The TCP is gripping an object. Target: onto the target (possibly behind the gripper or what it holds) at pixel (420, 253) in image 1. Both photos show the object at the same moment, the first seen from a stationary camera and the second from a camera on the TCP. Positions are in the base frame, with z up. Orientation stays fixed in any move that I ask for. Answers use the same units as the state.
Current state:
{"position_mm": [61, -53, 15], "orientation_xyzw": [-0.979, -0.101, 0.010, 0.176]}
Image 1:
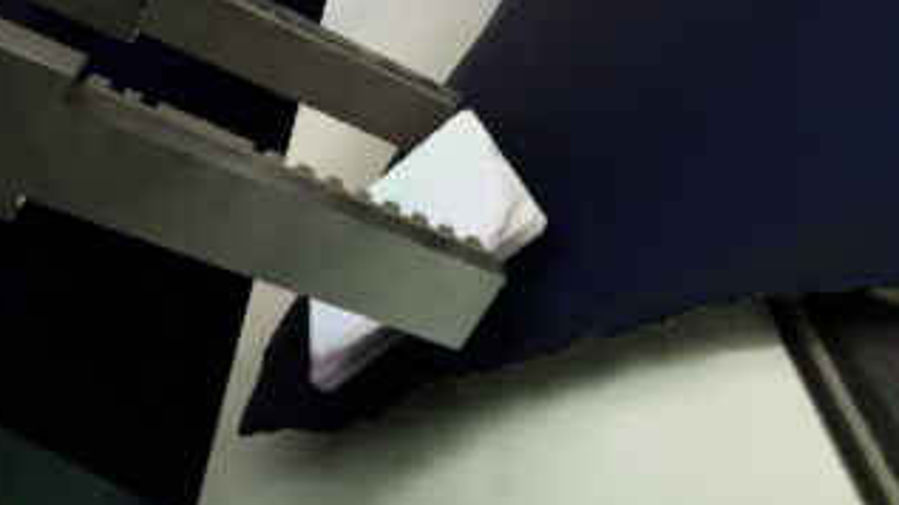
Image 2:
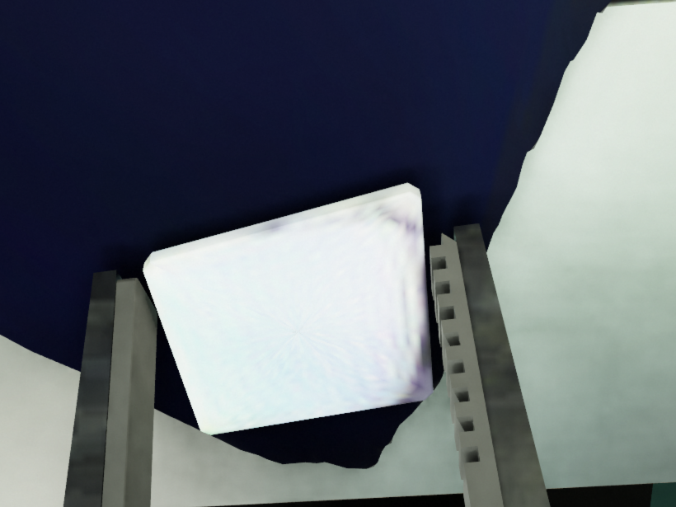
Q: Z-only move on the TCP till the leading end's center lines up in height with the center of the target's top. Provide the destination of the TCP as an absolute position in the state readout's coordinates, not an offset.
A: [61, -53, 12]
